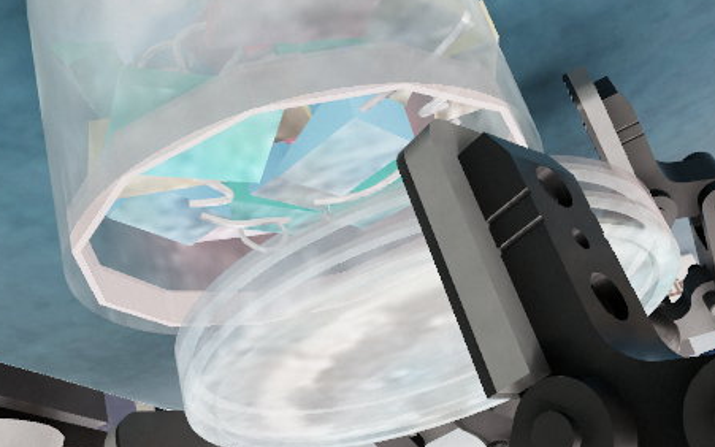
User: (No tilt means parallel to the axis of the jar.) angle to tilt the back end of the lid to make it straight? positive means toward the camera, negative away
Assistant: -4.2°
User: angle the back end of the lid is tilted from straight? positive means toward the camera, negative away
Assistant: +4.2°
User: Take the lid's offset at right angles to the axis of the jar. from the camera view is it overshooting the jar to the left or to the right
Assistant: to the right
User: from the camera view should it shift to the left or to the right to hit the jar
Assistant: to the left
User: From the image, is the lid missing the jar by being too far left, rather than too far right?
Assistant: No
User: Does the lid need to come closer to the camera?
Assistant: Yes.
